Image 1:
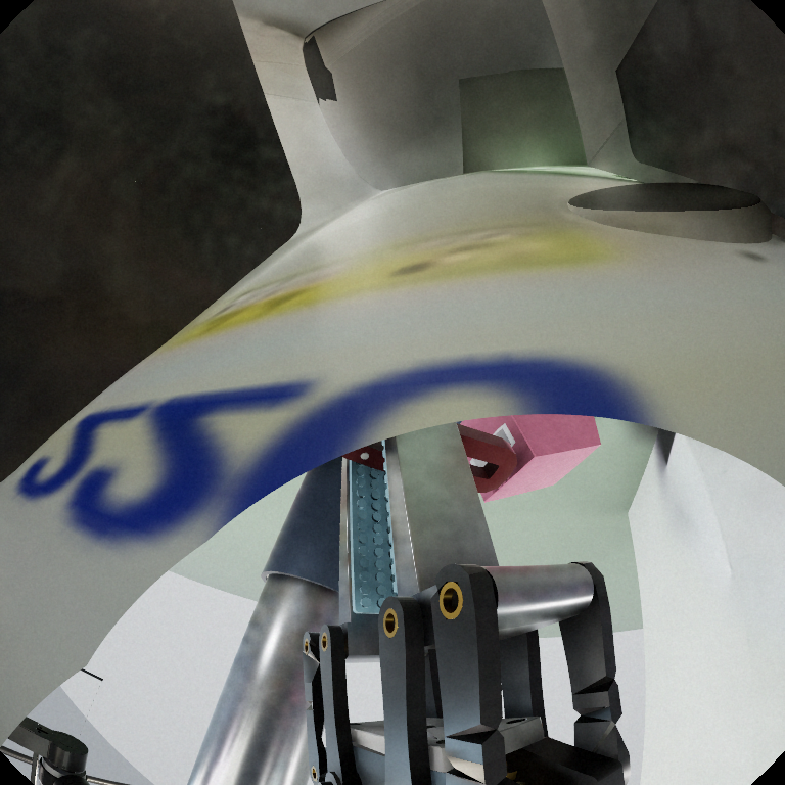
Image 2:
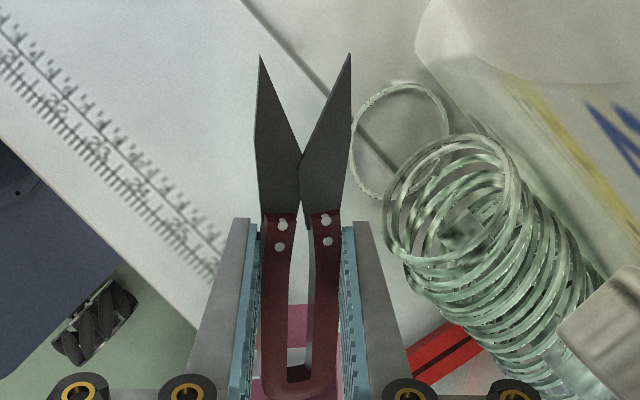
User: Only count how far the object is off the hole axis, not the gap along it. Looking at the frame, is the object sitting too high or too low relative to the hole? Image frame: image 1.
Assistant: Too low
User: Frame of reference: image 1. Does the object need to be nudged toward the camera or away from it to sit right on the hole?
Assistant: Away from it
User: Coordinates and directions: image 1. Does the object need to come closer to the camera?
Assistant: No.
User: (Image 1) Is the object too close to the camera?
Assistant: Yes.
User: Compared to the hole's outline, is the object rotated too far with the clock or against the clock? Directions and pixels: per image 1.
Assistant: against
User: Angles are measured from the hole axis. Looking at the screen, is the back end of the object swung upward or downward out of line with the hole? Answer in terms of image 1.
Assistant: upward
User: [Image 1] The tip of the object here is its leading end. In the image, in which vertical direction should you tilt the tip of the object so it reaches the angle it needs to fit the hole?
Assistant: Up
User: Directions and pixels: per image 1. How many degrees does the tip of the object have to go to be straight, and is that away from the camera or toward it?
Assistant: 2°, away from the camera
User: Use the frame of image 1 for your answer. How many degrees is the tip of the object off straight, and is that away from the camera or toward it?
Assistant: 2°, toward the camera
